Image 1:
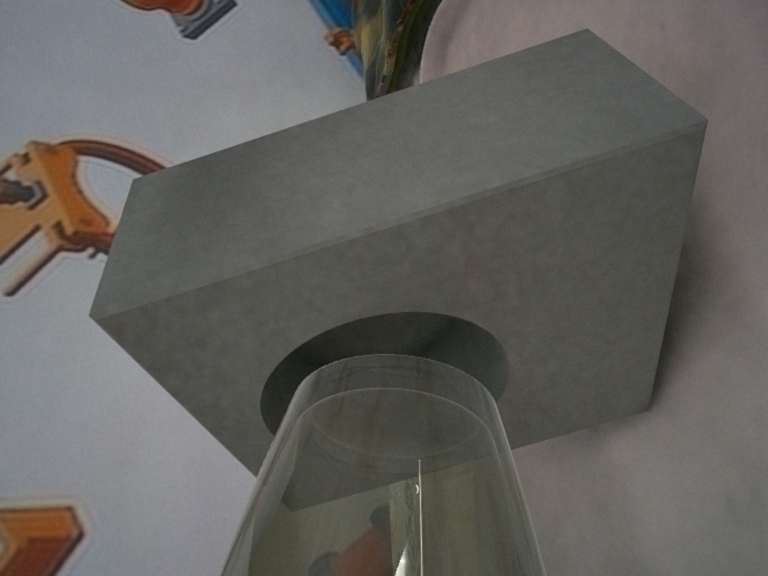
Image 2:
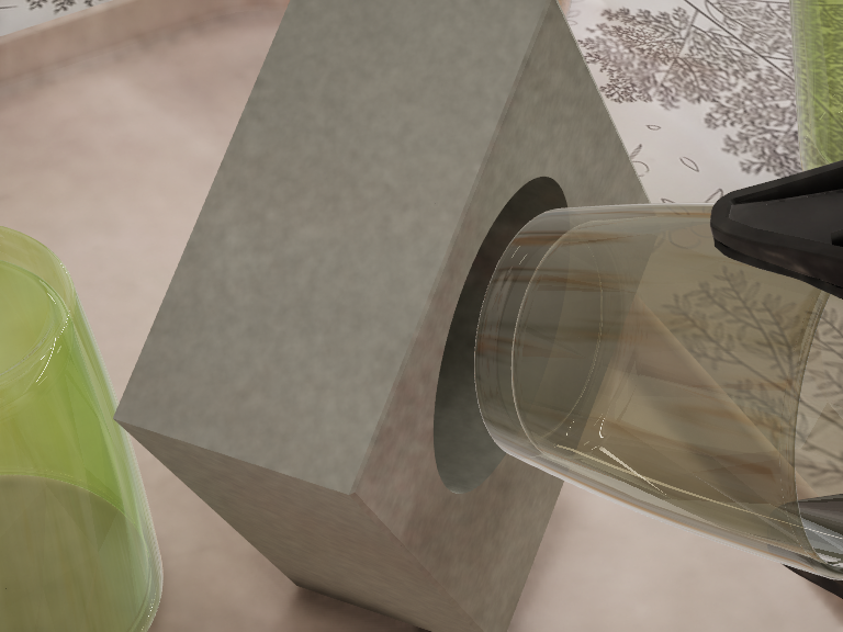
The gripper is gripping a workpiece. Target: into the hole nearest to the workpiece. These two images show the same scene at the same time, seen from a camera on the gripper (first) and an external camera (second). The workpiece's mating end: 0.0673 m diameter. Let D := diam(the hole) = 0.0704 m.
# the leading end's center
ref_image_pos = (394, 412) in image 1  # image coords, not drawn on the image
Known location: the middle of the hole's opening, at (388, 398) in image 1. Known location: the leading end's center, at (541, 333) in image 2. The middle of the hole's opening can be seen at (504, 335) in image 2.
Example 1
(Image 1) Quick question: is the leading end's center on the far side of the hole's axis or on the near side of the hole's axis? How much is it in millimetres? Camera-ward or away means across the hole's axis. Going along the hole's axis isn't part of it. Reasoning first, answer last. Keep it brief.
Image 1: leading end at (394, 412), hole at (388, 398)
Image 2: leading end at (541, 333), hole at (504, 335)
Let g be the gap along the axis, d the offset away from image 1's camera, and s the offset to the right in image 1
s ≈ 1.0 mm
In image 1 it looks 4.0 mm out along the axis: 0.84 g + 0.55 d = 4.0
In image 2 it looks -2.7 mm across the axis (down is positive): 0.92 d + 0.39 s = -2.7
Solving: g = 7.0 mm, d = -3.4 mm
Answer: near side, 3.4 mm

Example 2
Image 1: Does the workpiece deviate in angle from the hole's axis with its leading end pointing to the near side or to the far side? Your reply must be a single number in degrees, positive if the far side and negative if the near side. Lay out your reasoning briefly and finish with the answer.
If it were straight, the workpiece would be seen about 58° from end-on
It's seen about 59° from end-on
Its rear end leans 59 - 58 = 1° to the far side, so its leading end points to the near side
Answer: -1
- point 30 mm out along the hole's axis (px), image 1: (409, 502)
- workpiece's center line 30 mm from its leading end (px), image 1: (387, 528)
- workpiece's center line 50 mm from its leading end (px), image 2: (748, 371)
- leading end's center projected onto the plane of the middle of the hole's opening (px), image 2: (511, 324)
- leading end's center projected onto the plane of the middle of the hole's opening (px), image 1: (390, 391)
